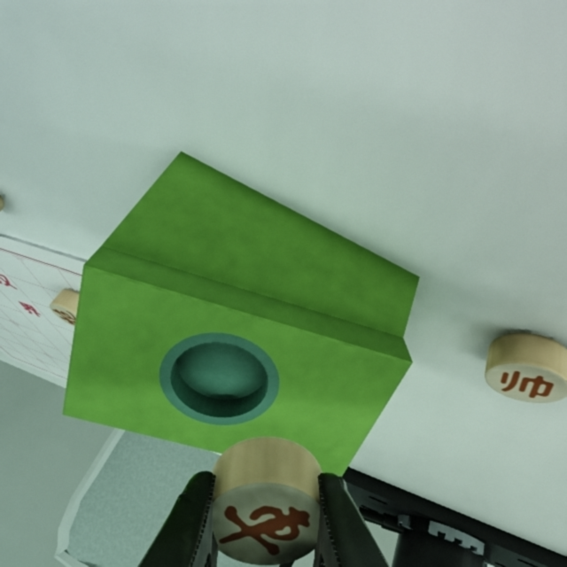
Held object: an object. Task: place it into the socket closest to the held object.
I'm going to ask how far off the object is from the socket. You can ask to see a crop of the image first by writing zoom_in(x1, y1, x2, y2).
zoom_in(140, 217, 490, 567)
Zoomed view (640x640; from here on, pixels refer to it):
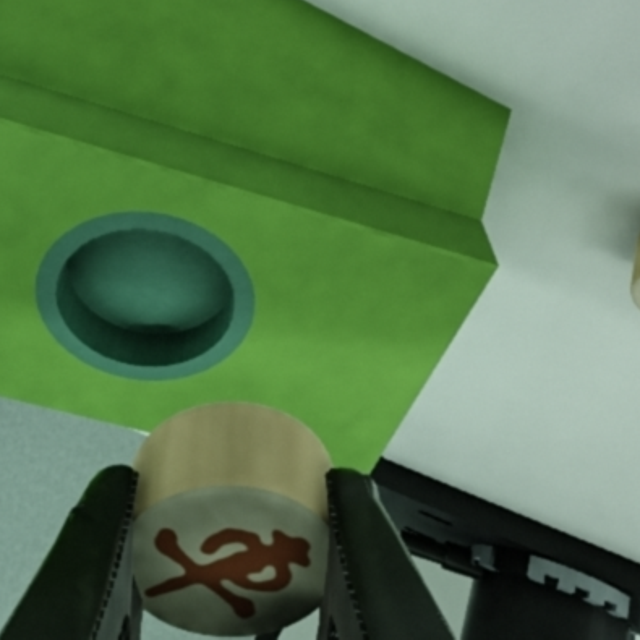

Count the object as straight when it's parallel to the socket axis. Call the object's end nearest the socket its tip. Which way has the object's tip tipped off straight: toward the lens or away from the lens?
Away from the lens, by 4.1°.
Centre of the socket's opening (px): [145, 301]
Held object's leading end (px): [233, 474]
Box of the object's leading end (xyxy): [132, 397, 333, 543]
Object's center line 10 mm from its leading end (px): [230, 547]
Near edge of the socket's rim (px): [151, 229]
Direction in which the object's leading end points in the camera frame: [0.00, -0.42, 0.91]
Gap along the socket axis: 29 mm
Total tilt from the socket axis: 4.1°
